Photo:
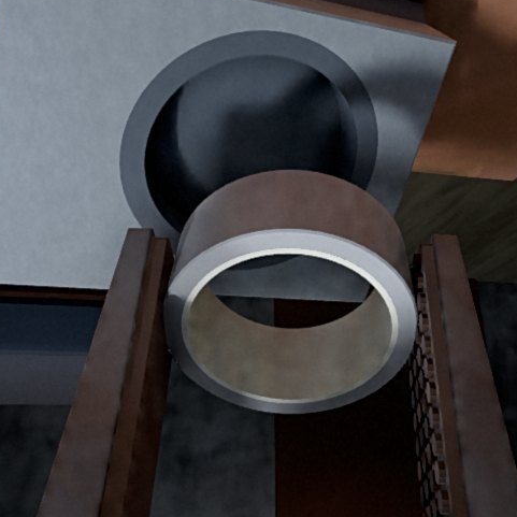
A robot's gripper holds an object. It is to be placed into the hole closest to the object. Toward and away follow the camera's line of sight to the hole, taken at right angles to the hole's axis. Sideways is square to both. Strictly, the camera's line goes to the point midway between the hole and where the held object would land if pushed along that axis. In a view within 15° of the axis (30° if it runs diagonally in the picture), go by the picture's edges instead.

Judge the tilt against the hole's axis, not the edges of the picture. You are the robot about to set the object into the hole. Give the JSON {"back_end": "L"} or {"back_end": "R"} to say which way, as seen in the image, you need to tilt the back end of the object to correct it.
{"back_end": "R"}
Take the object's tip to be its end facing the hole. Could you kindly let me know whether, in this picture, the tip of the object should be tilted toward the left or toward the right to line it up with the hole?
The tip should be tilted toward the left.
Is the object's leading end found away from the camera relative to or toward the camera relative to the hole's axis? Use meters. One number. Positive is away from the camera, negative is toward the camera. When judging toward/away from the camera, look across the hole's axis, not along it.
0.0149
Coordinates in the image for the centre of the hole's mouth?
(255, 159)
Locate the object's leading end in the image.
(291, 264)
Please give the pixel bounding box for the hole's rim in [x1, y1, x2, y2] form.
[144, 55, 357, 252]
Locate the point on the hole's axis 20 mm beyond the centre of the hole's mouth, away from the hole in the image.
(278, 204)
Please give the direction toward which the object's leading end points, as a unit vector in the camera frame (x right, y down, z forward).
[0.01, -0.53, 0.85]
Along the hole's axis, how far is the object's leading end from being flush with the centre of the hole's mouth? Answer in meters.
0.0190 m
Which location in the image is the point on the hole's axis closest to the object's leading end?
(277, 201)
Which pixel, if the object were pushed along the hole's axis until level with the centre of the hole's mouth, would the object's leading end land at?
(269, 217)
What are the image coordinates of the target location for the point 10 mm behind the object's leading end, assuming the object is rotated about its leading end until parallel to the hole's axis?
(305, 293)
